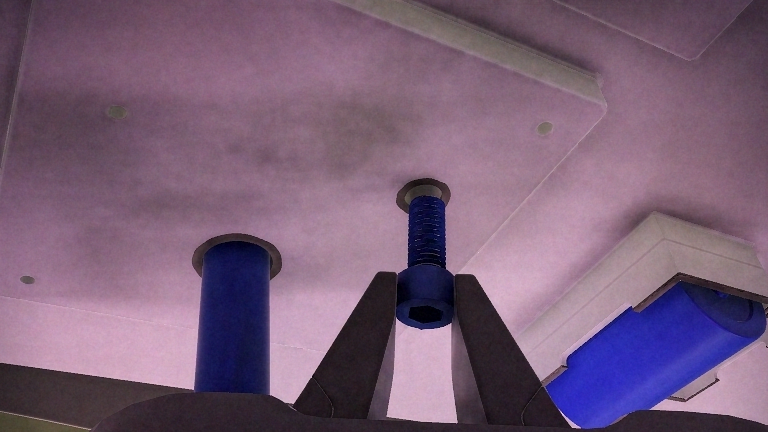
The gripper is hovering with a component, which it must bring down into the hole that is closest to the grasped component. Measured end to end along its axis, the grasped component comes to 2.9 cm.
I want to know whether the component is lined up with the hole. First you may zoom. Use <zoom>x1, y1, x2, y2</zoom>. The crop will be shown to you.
<zoom>340, 160, 540, 360</zoom>
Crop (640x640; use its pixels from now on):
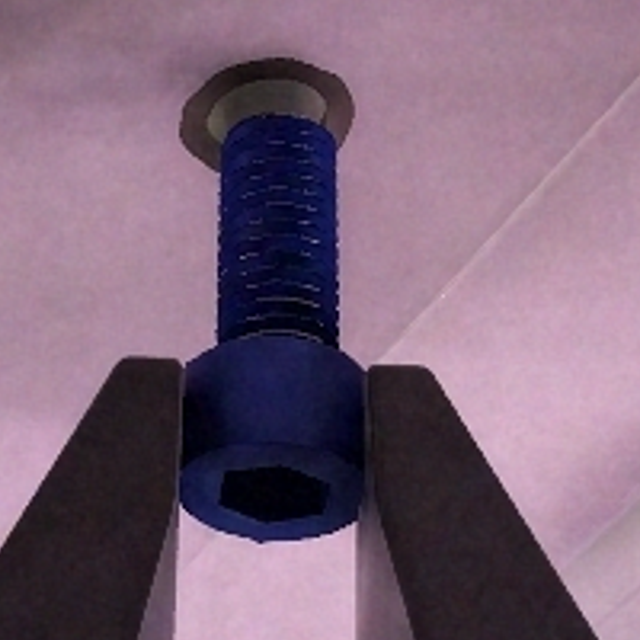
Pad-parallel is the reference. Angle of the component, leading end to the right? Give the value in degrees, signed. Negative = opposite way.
1
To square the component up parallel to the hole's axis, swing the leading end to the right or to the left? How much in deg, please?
left, 10°
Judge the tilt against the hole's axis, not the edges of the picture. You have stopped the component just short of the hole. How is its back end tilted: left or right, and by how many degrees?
Left, 10°
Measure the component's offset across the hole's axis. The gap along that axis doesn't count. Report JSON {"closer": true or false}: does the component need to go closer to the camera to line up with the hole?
{"closer": false}
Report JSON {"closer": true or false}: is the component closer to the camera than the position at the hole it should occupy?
{"closer": true}
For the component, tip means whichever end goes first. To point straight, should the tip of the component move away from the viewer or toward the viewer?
away
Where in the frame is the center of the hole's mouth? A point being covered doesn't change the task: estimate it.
[267, 120]
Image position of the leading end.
[278, 144]
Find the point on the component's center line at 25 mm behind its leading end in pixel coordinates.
[269, 448]
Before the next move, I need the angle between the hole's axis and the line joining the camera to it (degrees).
48°
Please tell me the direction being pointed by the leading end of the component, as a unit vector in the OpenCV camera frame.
[0.06, -0.79, 0.61]
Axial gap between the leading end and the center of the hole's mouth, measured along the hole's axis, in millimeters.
3.9 mm
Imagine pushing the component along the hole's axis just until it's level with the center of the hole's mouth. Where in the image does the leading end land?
[271, 103]
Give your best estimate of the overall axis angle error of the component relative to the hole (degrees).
10°
